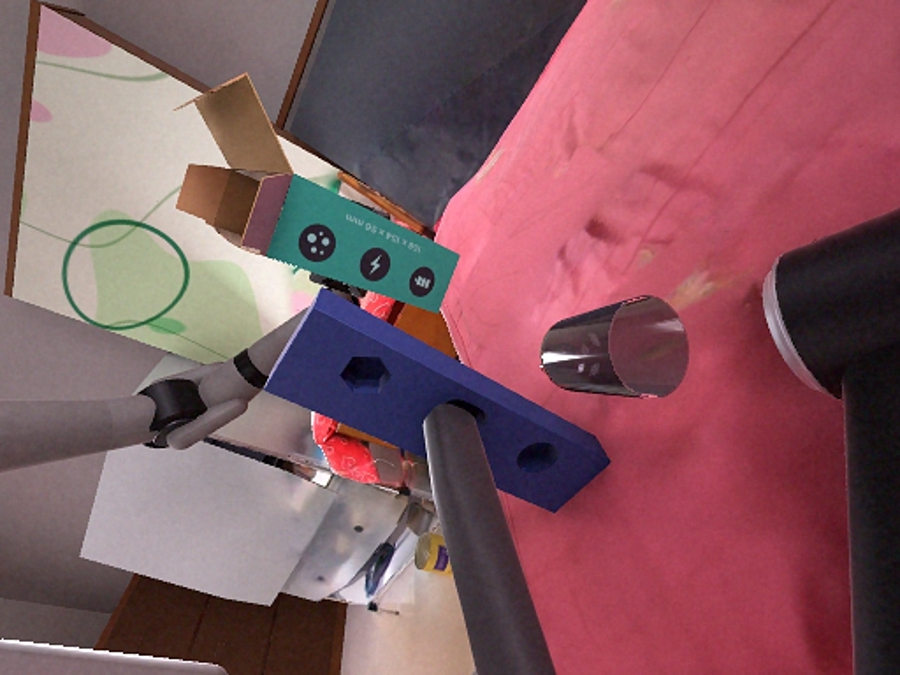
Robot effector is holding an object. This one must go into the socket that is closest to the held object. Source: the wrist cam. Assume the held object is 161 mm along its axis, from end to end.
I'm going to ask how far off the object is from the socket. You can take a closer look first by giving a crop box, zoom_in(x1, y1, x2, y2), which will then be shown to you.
zoom_in(300, 330, 600, 630)
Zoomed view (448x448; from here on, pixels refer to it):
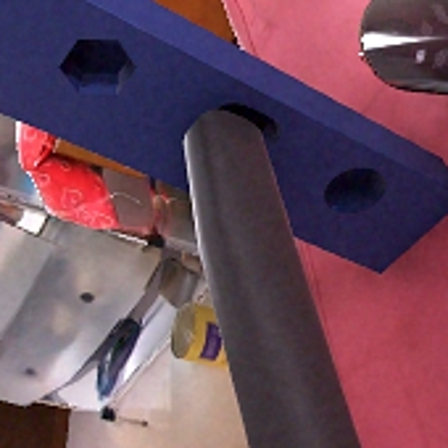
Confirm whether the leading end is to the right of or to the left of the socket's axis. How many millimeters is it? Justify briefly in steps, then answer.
Leading end at [222, 138], socket at [238, 135]
Gap along the axis ≈ 3.6 mm
Pushed straight in, it lands at [221, 131]
Its miss has a component of 16.2 px to the left
Scale that way ≈ 2.96 px/mm
Offset = 16.2 / 2.96 = 5.5 mm
Answer: 5.5 mm left
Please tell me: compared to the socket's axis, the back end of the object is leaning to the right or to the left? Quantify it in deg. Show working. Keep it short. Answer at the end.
Leading end at [222, 138]
50 mm back along its center line: [248, 258]
If it were straight, that would be at [244, 266]
The difference has a component of 6.0 px to the right
At about 3.82 px/mm, that's 6.0 / 3.82 = 1.6 mm
Its back end leans asin(1.6 / 50) = 2° that way, so its leading end points to the left
Answer: 2° right
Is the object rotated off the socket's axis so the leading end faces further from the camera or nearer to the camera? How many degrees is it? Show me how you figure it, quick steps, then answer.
Leading end at [222, 138]
50 mm back along its center line: [248, 258]
If it were straight, that would be at [244, 266]
The difference has a component of 6.7 px nearer to the camera
At about 2.51 px/mm, that's 6.7 / 2.51 = 2.7 mm
Its back end leans asin(2.7 / 50) = 3° that way, so its leading end points further from the camera
Answer: 3° further
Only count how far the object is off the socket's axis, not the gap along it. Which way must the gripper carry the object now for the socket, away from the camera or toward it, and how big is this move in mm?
Away from the camera, 3.3 mm.
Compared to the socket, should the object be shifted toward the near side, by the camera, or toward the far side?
Toward the far side, 3.3 mm.
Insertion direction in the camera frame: [-0.11, -0.50, 0.86]
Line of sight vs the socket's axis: 42°
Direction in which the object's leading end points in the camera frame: [-0.14, -0.44, 0.89]
